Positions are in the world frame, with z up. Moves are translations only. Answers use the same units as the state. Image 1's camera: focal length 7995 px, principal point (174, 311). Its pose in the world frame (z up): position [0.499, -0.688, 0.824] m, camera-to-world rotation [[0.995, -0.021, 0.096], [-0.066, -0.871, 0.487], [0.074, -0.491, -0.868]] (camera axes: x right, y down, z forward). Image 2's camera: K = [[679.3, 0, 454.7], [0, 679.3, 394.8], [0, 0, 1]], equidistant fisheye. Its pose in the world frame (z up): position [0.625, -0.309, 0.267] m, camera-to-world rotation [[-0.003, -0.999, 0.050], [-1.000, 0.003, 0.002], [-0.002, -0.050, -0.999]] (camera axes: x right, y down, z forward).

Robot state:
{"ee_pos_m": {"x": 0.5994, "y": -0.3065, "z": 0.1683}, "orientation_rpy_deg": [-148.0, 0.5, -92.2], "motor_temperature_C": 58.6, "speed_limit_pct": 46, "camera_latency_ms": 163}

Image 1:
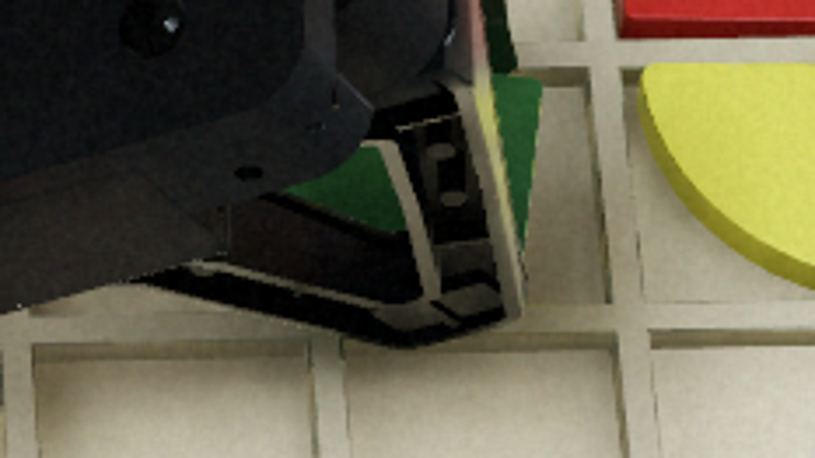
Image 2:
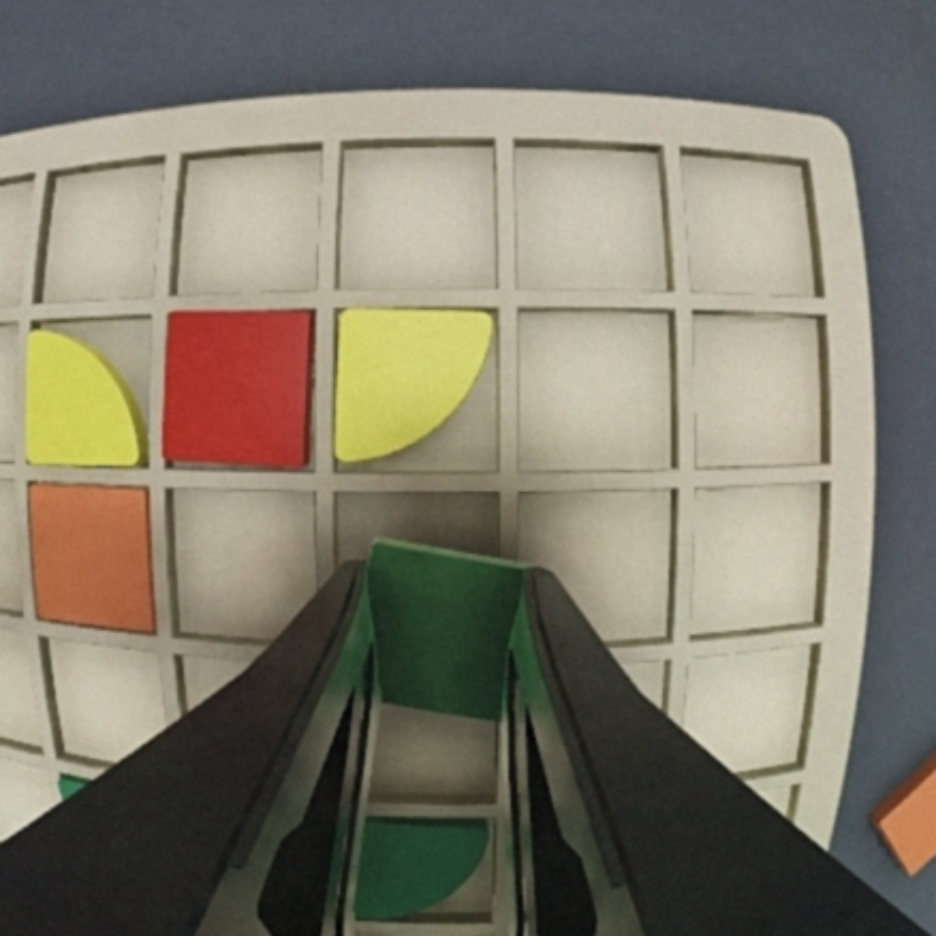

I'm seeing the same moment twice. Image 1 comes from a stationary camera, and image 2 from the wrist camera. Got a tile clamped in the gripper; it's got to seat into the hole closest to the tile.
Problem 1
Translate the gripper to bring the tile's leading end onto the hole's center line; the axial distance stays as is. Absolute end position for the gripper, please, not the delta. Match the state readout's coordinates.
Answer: {"x": 0.6068, "y": -0.3022, "z": 0.1683}
